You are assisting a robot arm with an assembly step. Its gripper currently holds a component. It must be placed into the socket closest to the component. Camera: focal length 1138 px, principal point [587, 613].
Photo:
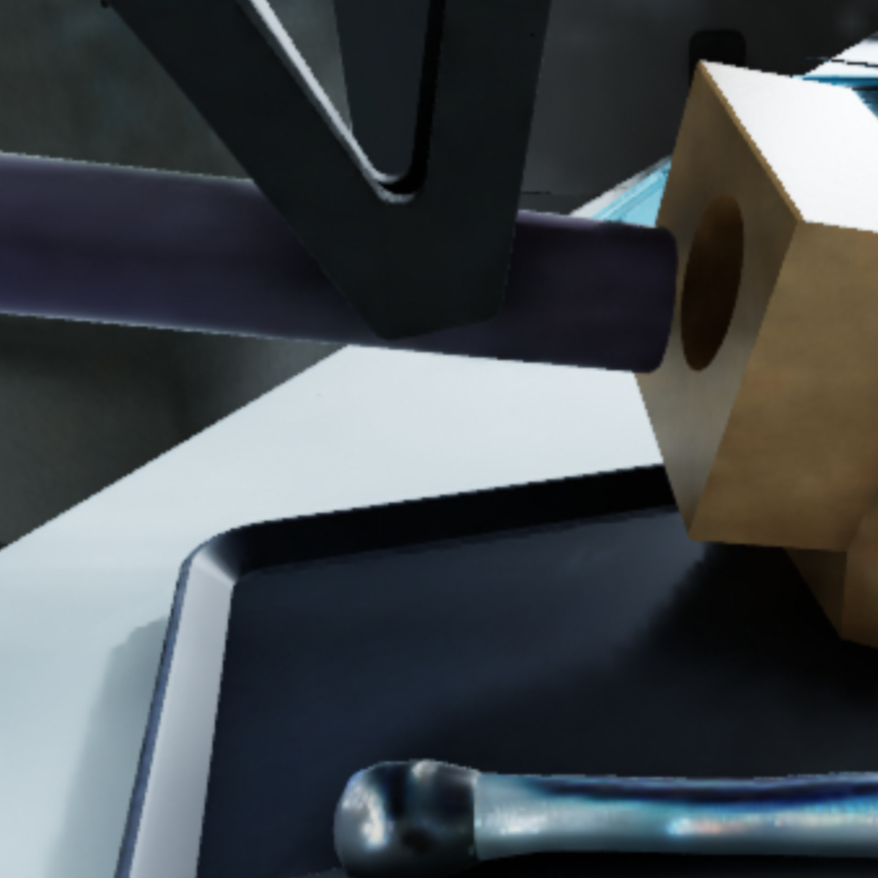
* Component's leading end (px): [663, 303]
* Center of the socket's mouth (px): [710, 285]
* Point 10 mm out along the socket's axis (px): [631, 274]
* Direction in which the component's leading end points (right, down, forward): [0.99, 0.06, 0.13]
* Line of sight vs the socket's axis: 71 degrees

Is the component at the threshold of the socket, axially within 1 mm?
No
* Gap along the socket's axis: 5 mm
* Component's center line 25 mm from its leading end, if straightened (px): [462, 276]
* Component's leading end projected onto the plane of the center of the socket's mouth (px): [699, 307]

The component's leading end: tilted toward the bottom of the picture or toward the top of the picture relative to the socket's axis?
Up

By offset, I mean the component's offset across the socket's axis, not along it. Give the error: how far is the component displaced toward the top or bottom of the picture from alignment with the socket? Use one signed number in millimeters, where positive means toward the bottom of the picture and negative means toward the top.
+3 mm

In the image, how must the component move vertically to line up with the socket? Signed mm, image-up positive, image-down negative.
+3 mm

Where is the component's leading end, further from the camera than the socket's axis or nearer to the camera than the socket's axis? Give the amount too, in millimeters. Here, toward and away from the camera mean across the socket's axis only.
3 mm further

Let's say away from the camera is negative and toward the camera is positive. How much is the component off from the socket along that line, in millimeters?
-3 mm

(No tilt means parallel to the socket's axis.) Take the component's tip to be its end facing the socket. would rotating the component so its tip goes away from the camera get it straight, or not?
yes
